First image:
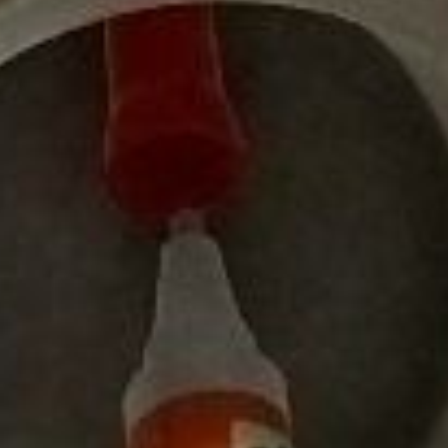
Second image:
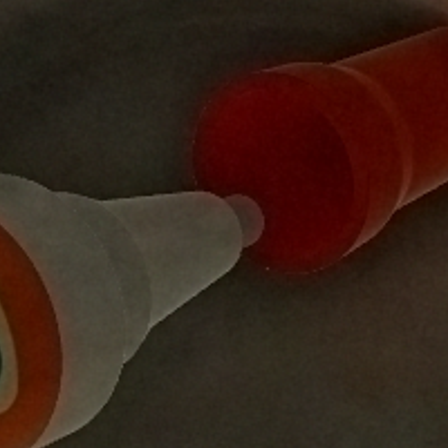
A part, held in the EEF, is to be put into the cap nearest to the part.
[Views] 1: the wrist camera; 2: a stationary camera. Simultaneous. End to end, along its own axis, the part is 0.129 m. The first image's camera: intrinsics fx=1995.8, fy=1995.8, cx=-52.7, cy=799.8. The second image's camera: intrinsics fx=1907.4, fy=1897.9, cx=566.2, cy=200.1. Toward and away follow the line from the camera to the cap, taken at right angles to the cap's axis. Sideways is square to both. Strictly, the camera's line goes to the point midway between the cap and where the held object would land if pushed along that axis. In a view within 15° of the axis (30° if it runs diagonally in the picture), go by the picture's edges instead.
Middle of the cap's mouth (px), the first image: (174, 174)
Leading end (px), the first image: (185, 216)
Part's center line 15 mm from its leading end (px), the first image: (196, 323)
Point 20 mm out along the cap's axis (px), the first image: (190, 324)
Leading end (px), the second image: (248, 217)
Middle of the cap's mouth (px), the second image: (279, 174)
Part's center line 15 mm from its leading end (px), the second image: (116, 268)
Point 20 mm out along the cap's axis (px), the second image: (104, 254)
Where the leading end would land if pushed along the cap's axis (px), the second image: (282, 200)
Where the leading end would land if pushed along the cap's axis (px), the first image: (182, 185)

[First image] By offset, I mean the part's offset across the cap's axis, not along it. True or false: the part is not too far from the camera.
False

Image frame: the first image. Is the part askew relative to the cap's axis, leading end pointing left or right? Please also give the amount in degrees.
0°

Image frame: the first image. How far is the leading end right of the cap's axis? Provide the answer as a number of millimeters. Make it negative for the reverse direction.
0.7

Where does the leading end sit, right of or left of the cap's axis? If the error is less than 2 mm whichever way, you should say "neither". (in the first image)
neither

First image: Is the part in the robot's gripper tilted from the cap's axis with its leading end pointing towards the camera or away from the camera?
Away

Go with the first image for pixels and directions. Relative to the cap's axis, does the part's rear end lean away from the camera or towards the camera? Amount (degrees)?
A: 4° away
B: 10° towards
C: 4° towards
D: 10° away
C

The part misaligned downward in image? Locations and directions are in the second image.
Yes

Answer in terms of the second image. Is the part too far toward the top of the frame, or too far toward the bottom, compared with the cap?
Too far toward the bottom

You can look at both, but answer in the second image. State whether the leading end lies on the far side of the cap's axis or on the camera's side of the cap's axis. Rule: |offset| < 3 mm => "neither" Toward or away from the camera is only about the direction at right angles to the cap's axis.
neither

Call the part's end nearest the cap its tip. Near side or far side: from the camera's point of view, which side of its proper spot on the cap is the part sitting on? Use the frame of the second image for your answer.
Far side

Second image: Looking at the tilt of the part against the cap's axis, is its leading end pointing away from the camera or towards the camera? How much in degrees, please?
2° away

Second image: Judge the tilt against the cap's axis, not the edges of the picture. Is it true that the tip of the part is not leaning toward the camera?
Yes
